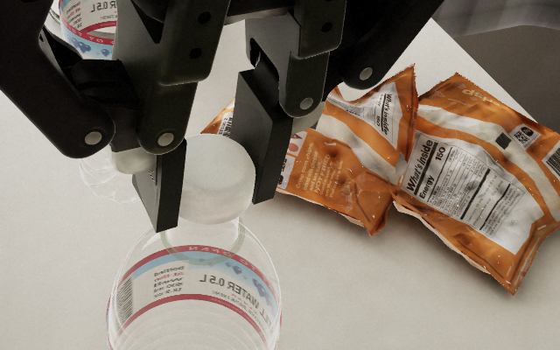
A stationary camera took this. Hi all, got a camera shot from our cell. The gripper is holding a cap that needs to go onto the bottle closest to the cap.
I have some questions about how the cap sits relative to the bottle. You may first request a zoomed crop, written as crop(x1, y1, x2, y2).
crop(120, 150, 270, 300)
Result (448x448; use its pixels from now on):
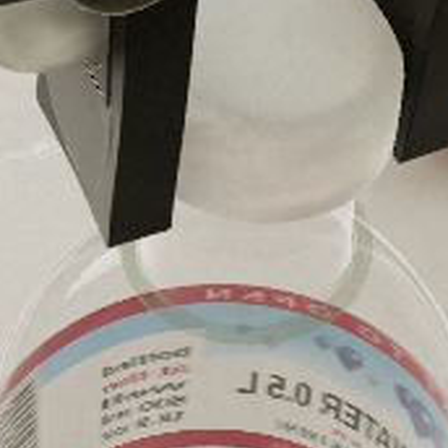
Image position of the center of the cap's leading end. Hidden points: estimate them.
(259, 117)
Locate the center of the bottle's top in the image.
(251, 177)
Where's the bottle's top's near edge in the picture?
(245, 260)
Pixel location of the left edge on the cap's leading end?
(121, 105)
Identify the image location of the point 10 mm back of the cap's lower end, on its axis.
(267, 53)
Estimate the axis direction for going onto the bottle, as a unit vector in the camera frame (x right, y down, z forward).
[-0.12, 0.69, 0.71]
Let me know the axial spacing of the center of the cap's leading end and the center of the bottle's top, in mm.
8 mm
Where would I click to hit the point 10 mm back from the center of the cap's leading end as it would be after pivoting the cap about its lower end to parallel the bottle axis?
(264, 50)
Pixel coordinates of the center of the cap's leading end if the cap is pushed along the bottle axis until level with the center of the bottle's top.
(256, 166)
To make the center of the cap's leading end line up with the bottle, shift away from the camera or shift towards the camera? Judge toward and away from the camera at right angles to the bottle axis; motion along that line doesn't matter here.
towards
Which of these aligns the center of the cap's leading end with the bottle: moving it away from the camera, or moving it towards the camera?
towards
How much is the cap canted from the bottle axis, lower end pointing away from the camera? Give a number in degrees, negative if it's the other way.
3
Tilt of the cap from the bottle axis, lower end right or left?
left
